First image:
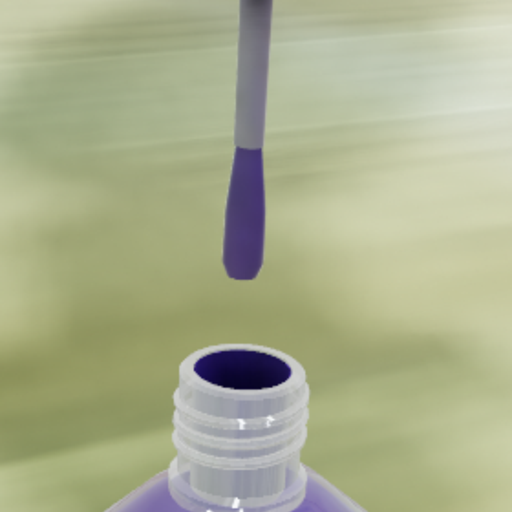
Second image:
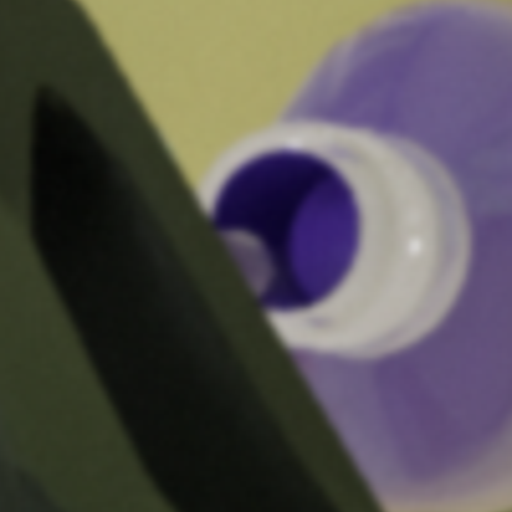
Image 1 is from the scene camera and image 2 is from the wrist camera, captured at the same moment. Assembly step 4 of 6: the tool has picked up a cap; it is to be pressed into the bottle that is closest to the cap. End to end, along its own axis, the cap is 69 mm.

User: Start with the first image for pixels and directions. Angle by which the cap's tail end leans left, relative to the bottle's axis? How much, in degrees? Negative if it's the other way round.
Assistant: 0
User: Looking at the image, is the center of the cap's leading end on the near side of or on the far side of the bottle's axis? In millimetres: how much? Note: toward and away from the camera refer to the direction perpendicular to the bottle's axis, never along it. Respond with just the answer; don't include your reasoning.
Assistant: 3 mm to the far side
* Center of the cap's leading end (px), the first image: [242, 275]
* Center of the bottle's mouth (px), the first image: [243, 368]
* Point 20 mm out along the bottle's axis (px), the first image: [253, 162]
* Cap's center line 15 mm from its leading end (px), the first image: [250, 116]
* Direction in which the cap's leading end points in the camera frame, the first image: [-0.09, 0.87, 0.49]
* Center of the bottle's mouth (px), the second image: [283, 230]
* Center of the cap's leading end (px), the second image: [248, 269]
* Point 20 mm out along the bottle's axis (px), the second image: [143, 205]
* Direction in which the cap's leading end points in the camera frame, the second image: [0.38, 0.03, 0.92]
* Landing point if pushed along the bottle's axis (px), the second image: [302, 277]
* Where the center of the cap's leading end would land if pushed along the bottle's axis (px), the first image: [238, 355]
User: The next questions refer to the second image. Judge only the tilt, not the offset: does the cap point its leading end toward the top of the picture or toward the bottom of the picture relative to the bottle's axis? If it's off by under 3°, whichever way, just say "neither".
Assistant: neither
